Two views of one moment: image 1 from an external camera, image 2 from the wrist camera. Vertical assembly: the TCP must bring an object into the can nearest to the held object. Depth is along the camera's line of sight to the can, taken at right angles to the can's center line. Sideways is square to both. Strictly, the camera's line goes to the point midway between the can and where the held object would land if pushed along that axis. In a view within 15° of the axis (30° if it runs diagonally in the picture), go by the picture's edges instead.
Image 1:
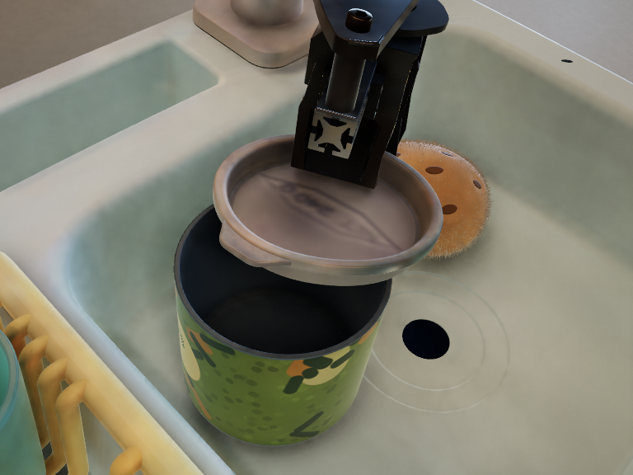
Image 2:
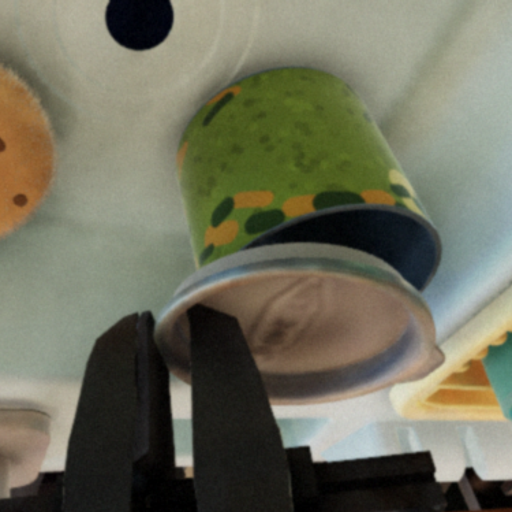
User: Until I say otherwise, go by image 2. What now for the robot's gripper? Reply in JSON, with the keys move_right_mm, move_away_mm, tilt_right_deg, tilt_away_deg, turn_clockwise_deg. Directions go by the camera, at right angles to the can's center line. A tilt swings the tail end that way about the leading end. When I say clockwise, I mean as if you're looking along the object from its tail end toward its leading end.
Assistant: {"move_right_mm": 10.1, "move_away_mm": 9.4, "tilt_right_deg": 11, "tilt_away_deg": 2, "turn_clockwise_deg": 0}
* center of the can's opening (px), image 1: [284, 263]
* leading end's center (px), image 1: [324, 218]
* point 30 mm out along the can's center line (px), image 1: [293, 190]
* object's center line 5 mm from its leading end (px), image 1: [327, 204]
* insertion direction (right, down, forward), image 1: [-0.11, 0.65, 0.75]
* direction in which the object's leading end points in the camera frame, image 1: [-0.16, 0.78, 0.61]
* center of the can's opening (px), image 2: [322, 290]
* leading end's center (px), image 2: [289, 317]
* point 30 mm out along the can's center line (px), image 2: [361, 391]
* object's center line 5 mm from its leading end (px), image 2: [290, 334]
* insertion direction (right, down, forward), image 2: [-0.15, -0.78, 0.61]
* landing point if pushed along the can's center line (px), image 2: [278, 283]
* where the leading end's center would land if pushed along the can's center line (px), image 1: [320, 241]
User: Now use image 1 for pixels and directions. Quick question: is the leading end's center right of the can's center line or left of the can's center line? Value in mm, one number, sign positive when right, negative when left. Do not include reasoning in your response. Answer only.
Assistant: 9
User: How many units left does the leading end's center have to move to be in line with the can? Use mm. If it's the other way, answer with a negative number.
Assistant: 9
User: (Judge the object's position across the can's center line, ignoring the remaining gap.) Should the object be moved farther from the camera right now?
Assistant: No
